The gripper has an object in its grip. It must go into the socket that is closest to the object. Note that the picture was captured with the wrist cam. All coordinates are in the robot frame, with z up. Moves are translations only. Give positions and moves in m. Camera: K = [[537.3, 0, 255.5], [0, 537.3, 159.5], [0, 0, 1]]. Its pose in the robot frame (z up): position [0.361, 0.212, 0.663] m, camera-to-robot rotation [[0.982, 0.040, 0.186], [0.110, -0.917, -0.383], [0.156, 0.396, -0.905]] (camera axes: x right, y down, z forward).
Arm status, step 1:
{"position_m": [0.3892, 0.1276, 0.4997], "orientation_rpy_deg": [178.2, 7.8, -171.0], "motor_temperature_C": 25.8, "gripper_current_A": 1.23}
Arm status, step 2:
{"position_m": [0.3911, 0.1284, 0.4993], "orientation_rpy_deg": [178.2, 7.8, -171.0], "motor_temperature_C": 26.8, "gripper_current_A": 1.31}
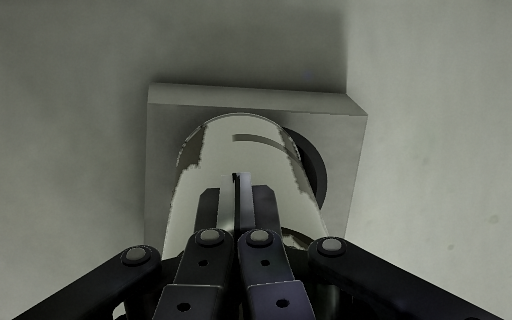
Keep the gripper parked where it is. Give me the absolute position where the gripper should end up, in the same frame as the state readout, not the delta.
[0.3911, 0.1284, 0.4993]
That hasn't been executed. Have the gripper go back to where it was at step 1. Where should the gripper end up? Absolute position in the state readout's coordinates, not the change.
[0.3892, 0.1276, 0.4997]
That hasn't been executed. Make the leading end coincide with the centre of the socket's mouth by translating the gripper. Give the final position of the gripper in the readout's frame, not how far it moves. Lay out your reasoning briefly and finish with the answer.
Now at [0.3911, 0.1284, 0.4993]
Move by [0.0179, -0.0204, -0.0191]
x: 0.3911 + 0.0179 = 0.4090
y: 0.1284 - 0.0204 = 0.1080
z: 0.4993 - 0.0191 = 0.4802
Answer: [0.4090, 0.1080, 0.4802]
